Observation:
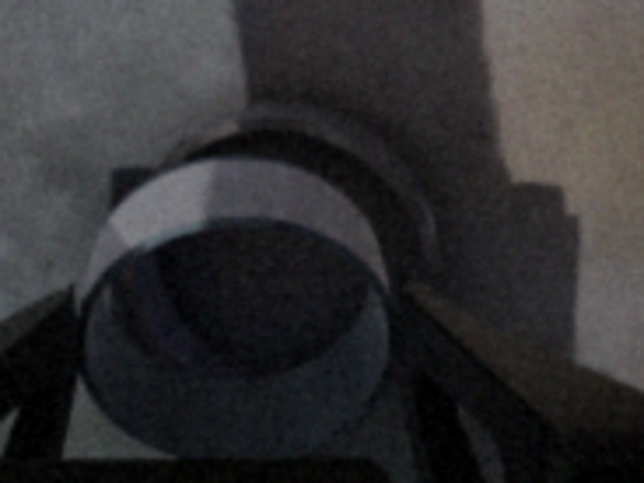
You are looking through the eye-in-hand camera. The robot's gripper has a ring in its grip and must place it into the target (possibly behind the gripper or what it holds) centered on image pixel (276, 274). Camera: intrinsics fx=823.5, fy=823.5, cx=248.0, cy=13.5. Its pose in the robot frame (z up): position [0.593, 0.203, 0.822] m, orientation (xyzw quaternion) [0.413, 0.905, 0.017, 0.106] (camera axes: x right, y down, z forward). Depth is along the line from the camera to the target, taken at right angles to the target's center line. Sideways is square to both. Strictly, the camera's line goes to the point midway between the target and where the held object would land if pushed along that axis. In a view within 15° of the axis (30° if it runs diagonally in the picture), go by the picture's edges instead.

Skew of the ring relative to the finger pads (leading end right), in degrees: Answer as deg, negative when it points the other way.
0
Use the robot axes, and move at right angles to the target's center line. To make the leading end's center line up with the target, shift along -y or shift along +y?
+y
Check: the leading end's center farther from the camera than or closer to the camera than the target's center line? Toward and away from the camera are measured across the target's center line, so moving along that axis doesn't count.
closer
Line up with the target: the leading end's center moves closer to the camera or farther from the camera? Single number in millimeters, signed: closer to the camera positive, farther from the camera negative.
-3.7
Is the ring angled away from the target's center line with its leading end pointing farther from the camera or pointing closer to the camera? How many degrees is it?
closer, 11°
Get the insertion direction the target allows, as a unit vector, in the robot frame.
[0.00, 0.00, -1.00]
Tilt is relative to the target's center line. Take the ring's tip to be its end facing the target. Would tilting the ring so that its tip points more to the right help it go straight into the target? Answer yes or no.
yes
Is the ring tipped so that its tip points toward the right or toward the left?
Its tip points toward the left.
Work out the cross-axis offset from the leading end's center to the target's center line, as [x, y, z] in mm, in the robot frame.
[0.8, 8.5, 0.0]
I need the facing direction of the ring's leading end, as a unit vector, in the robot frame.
[-0.08, -0.33, -0.94]
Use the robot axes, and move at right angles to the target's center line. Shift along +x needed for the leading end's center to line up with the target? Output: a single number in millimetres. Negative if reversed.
0.8
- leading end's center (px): [236, 278]
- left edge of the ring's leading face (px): [94, 245]
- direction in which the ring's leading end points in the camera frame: [-0.03, -0.39, 0.92]
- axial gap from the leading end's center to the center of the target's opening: 16.6 mm
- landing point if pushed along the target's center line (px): [250, 246]
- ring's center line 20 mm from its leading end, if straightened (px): [215, 324]
